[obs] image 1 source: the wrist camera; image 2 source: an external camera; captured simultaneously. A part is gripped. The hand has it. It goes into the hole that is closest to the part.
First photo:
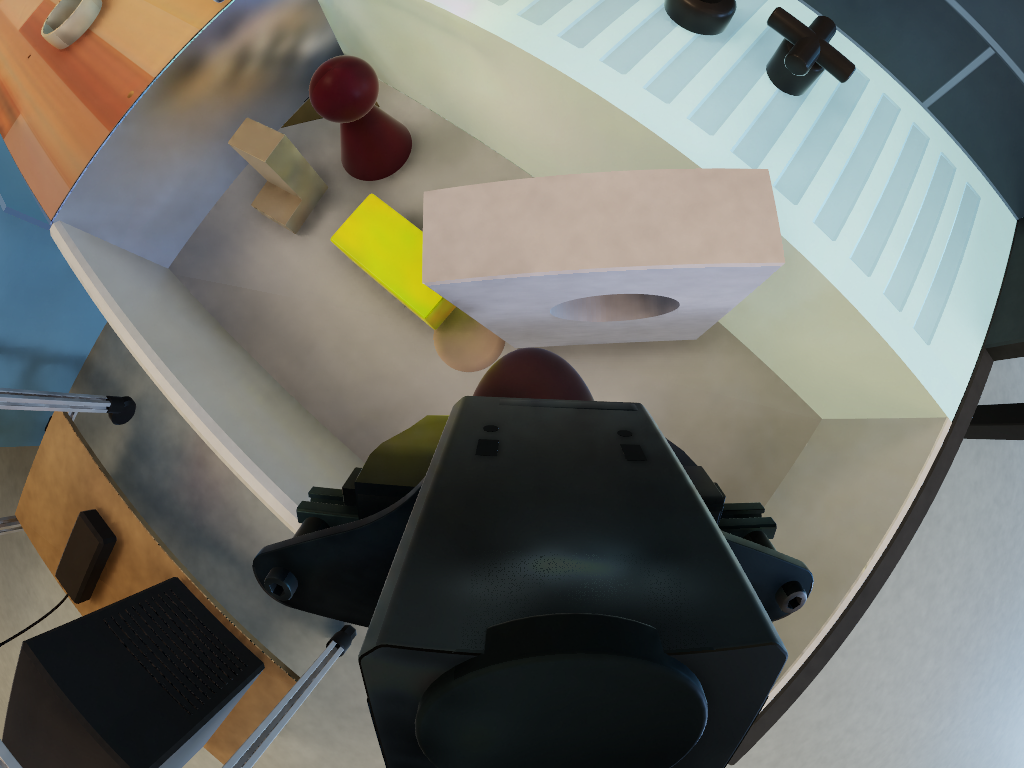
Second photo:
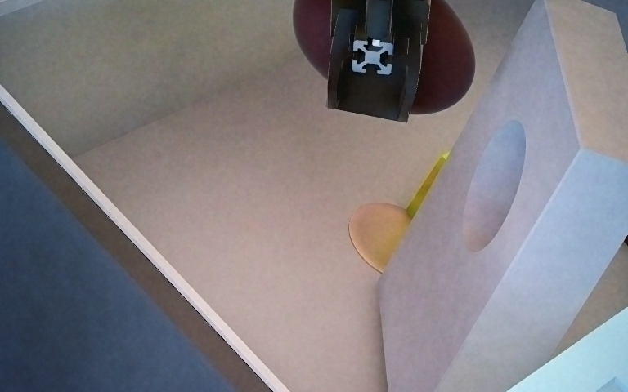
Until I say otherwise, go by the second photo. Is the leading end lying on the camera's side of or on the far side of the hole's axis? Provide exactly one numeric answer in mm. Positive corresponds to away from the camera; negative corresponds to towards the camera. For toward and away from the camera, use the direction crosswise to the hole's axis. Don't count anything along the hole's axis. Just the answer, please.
15.0
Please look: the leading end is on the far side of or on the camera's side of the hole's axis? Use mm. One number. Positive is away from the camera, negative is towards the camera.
15.0
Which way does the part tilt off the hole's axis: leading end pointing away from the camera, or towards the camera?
Away
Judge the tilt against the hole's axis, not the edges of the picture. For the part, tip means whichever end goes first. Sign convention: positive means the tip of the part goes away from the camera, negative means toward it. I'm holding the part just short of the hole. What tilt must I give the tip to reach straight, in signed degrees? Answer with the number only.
-9
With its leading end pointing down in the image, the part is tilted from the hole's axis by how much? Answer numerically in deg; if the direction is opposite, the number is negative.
12
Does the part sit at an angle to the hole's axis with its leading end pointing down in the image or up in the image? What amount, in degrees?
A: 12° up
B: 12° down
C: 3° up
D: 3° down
B
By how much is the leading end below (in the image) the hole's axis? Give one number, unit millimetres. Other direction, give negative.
-23.8
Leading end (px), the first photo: [529, 350]
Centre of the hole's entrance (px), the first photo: [614, 309]
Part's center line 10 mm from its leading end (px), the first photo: [531, 384]
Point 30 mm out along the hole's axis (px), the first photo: [620, 408]
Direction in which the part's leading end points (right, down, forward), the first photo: [-0.02, -0.95, 0.32]
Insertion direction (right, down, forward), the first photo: [-0.03, -1.00, 0.07]
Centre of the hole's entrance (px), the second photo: [493, 185]
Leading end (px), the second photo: [464, 88]
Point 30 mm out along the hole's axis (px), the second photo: [398, 153]
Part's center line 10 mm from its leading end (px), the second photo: [438, 71]
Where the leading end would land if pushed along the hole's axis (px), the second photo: [504, 102]
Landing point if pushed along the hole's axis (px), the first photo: [528, 304]
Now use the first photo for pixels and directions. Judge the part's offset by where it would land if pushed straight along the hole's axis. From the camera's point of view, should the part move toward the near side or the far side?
Toward the far side.
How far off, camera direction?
11.9 mm too close to the camera.
